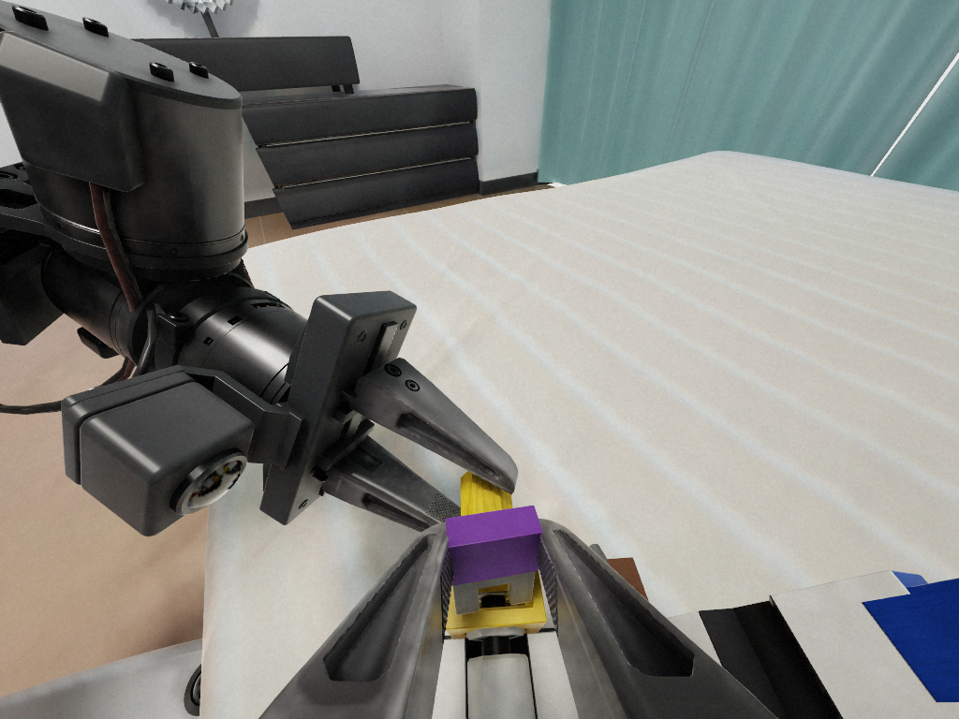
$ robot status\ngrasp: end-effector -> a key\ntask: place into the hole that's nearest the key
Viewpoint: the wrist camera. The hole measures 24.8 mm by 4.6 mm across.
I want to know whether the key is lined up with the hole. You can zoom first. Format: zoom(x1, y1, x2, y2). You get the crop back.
zoom(400, 490, 560, 650)
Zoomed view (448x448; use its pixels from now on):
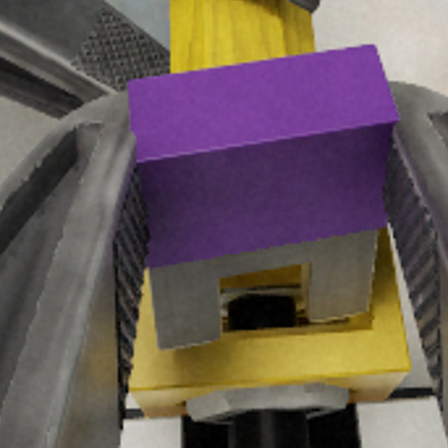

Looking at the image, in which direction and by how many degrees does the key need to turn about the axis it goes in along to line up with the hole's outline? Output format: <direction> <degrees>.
clockwise 5.6

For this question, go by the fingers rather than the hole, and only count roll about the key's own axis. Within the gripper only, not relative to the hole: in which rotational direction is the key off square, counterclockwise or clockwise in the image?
Counterclockwise

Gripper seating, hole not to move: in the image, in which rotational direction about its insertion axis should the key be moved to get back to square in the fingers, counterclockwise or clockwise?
Clockwise

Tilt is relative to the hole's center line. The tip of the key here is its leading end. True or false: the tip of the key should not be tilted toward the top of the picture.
False

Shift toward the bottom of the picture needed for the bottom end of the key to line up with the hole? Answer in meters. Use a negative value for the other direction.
-0.0022

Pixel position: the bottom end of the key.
x=262, y=324

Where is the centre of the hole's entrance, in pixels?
x=264, y=301

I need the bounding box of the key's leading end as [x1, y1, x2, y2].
[163, 293, 360, 356]

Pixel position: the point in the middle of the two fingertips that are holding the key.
x=262, y=143

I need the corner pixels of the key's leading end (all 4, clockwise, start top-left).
x=163, y=328, x=354, y=293, x=360, y=319, x=165, y=356

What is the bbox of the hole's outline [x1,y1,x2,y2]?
[159, 261, 374, 343]

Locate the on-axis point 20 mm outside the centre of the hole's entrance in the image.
x=266, y=261

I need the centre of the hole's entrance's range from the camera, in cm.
13.0 cm

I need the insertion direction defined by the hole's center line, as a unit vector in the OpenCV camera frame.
[0.02, 0.72, 0.69]

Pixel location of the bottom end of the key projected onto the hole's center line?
x=264, y=300

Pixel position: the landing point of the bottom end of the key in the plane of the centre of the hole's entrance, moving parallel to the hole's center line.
x=262, y=325
